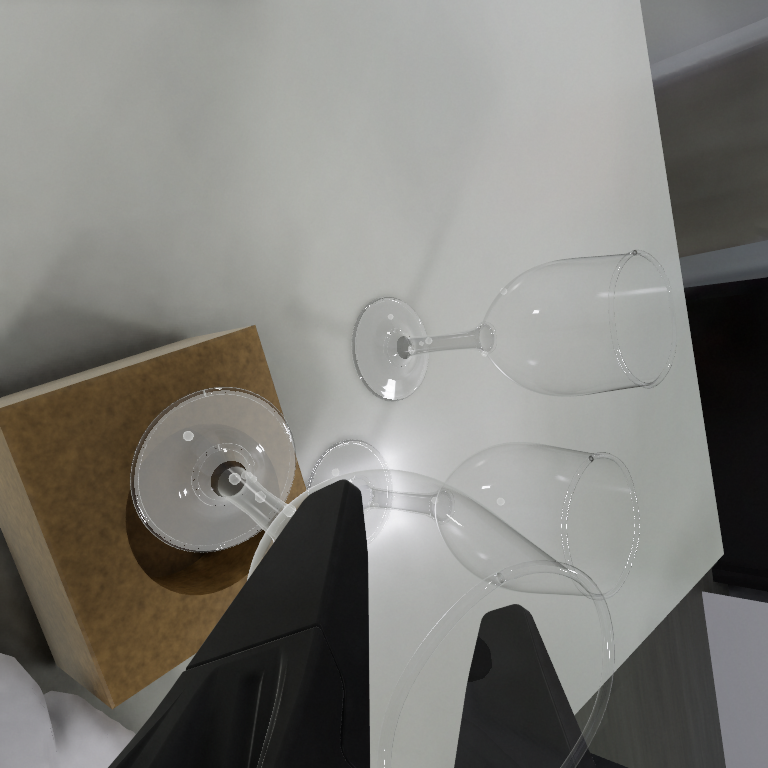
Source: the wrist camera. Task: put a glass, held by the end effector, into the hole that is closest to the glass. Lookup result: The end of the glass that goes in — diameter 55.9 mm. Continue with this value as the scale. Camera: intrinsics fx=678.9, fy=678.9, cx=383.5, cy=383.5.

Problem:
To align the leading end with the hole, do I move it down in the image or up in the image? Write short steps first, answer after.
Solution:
Leading end at (217, 469), hole at (209, 508)
Gap along the axis ≈ 8.0 mm
Pushed straight in, it lands at (205, 468)
Its miss has a component of 39.1 px up in the image
Scale that way ≈ 3.01 px/mm
Offset = 39.1 / 3.01 = 13.0 mm
So: down
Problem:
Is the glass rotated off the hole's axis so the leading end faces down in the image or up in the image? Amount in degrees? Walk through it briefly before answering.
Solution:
Leading end at (217, 469)
50 mm back along its center line: (279, 522)
If it were straight, that would be at (307, 478)
The difference has a component of 47.7 px down in the image
At about 3.74 px/mm, that's 47.7 / 3.74 = 12.8 mm
Its tail end leans asin(12.8 / 50) = 15° that way, so its leading end points up in the image
So: 15 degrees up
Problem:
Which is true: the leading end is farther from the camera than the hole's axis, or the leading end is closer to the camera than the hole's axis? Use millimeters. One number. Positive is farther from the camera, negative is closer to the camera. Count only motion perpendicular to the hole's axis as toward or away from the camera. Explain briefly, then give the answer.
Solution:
Leading end at (217, 469), hole at (209, 508)
Gap along the axis ≈ 8.0 mm
Pushed straight in, it lands at (205, 468)
Its miss has a component of 11.3 px closer to the camera
Scale that way ≈ 2.66 px/mm
Offset = 11.3 / 2.66 = 4.2 mm
So: -4.2
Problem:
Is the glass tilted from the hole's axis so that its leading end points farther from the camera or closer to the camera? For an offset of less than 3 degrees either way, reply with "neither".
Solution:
farther
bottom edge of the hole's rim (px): (193, 595)
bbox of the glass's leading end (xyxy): [128, 385, 294, 549]
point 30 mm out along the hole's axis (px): (257, 517)
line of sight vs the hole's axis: 29 degrees
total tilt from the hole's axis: 16 degrees
